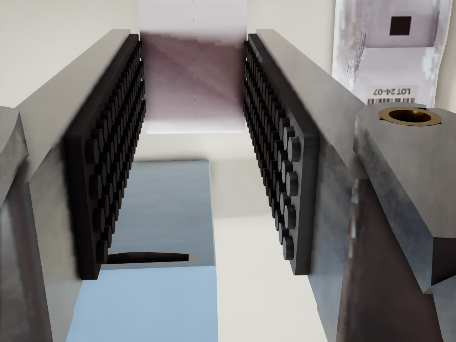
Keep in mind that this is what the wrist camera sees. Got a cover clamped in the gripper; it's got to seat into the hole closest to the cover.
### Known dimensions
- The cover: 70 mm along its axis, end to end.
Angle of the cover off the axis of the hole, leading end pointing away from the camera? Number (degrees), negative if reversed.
1

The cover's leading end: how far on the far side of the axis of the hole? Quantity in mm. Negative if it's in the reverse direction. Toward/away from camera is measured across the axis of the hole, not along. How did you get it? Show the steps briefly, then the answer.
Leading end at (195, 132), hole at (133, 257)
Gap along the axis ≈ 30.1 mm
Pushed straight in, it lands at (199, 239)
Its miss has a component of 13.1 px further from the camera
Scale that way ≈ 1.67 px/mm
Offset = 13.1 / 1.67 = 7.8 mm
Final answer: 7.8

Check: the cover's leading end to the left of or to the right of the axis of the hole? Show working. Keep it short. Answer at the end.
Leading end at (195, 132), hole at (133, 257)
Gap along the axis ≈ 30.1 mm
Pushed straight in, it lands at (199, 239)
Its miss has a component of 66.1 px to the right
Scale that way ≈ 3.81 px/mm
Offset = 66.1 / 3.81 = 17.3 mm
Final answer: Right
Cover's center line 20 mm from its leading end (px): (193, 52)
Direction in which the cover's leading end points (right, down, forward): [0.00, 0.95, 0.33]
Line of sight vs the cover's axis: 75°
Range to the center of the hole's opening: 14.3 cm
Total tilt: 1°
